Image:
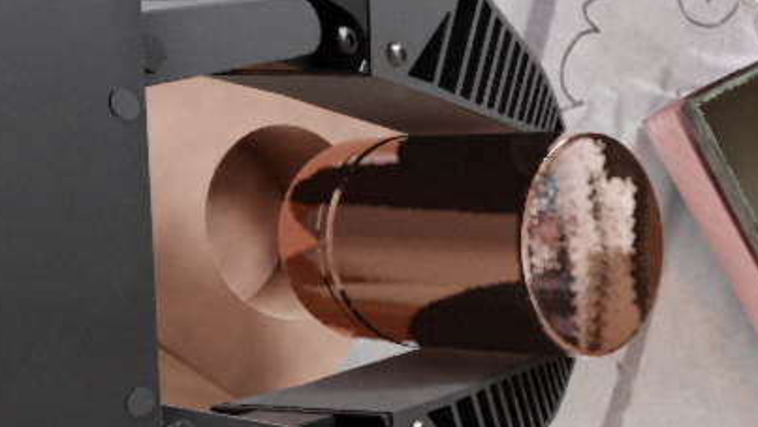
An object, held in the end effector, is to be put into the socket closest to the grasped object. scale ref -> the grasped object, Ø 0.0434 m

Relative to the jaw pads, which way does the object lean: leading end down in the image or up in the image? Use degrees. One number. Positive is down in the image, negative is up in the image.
-1
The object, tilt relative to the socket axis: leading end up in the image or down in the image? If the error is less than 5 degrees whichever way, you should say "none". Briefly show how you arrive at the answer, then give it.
Leading end at [376, 241]
50 mm back along its center line: [572, 245]
If it were straight, that would be at [600, 251]
The difference has a component of 4.9 px up in the image
At about 5.07 px/mm, that's 4.9 / 5.07 = 1.0 mm
Its tail end leans asin(1.0 / 50) = 1° that way, so its leading end points down in the image
Final answer: none
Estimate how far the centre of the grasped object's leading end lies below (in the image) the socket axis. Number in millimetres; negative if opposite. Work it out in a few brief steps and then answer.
Leading end at [376, 241], socket at [295, 223]
Gap along the axis ≈ 32.0 mm
Pushed straight in, it lands at [242, 235]
Its miss has a component of 14.7 px down in the image
Scale that way ≈ 4.45 px/mm
Offset = 14.7 / 4.45 = 3.3 mm
Final answer: 3.3
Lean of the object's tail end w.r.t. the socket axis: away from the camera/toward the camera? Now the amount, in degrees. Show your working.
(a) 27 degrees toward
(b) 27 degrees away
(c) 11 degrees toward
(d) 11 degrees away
If it were straight, the object would be seen about 51° from end-on
It's seen about 40° from end-on
Its tail end leans 51 - 40 = 11° toward the camera, so its leading end points away from the camera
Final answer: c
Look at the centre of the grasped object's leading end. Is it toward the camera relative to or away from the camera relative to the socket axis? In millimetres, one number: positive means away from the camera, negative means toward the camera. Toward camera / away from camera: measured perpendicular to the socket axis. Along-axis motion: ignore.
-13.9
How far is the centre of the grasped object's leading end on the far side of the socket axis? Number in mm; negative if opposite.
-13.9
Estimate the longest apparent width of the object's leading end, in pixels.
204 px
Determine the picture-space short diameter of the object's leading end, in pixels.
181 px
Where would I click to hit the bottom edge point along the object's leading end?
[378, 341]
